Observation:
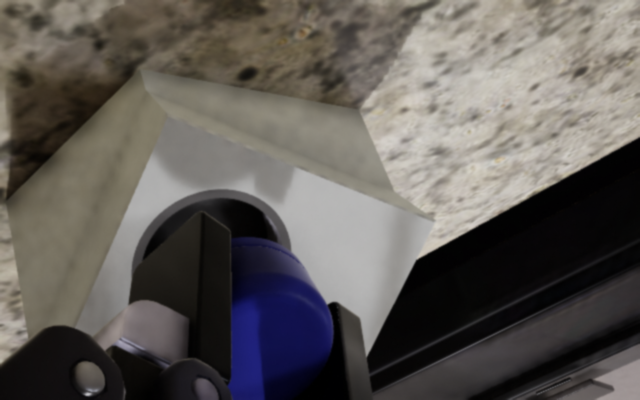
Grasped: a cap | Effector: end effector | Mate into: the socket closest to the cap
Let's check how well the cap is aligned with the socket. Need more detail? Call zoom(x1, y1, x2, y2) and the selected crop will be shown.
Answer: zoom(110, 80, 400, 370)
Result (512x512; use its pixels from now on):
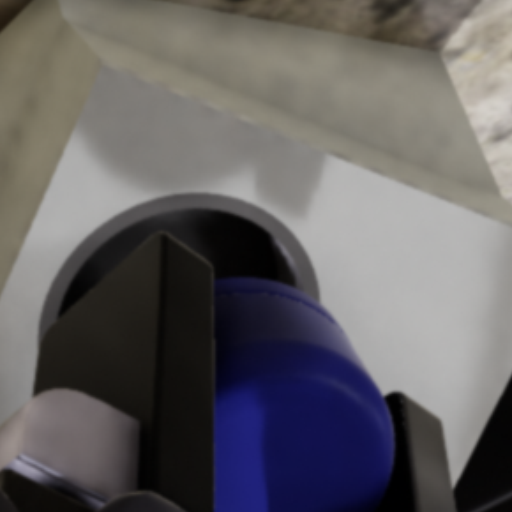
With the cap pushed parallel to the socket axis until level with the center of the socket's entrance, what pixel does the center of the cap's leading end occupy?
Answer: (191,341)
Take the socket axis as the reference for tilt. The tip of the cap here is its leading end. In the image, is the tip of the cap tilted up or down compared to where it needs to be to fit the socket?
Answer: up
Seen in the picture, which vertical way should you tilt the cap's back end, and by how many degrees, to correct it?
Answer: Up, 3°
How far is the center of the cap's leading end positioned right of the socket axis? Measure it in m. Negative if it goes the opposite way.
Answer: +0.001
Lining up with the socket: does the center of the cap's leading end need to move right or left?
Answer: Left
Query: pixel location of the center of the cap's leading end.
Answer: (226,395)
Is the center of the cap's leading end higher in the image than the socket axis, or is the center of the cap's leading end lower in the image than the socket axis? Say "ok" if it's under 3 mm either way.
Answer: ok
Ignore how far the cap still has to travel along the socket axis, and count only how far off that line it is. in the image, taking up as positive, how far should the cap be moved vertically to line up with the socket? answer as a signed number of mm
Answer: +2 mm
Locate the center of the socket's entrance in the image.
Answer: (184,329)
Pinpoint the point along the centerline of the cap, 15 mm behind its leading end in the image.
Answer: (258,466)
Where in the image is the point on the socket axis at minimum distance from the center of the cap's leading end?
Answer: (219,382)
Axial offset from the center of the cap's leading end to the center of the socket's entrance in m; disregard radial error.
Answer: 0.015 m
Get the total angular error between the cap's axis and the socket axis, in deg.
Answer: 5°
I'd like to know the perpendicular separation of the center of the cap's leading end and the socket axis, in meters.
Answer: 0.002 m
